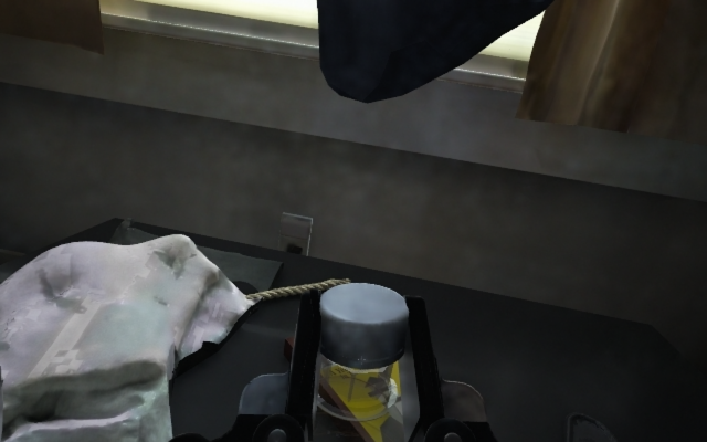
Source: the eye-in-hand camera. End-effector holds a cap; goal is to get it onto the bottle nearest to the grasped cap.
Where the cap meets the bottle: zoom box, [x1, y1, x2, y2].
[290, 250, 450, 410]
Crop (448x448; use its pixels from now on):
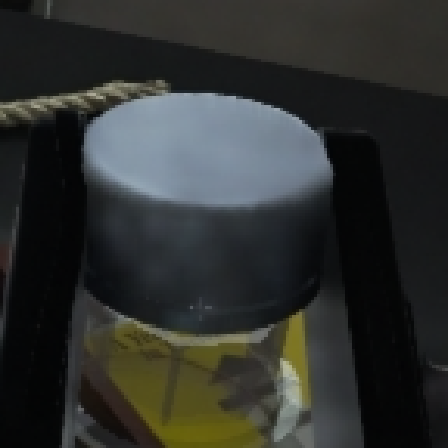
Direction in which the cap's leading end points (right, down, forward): [-0.06, 0.96, 0.28]

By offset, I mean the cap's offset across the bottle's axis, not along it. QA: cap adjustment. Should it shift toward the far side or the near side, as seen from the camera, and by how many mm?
Near side, 1.5 mm

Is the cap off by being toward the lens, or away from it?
Away from the lens, 1.5 mm.
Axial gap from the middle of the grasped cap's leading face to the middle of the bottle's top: 2.1 mm
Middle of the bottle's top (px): [191, 279]
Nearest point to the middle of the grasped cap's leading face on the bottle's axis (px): [194, 263]
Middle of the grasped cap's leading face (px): [197, 256]
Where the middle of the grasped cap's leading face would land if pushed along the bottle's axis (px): [194, 271]
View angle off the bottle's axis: 55 deg

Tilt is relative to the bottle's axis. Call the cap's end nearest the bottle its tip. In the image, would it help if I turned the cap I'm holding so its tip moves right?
No

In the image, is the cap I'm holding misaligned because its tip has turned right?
Yes
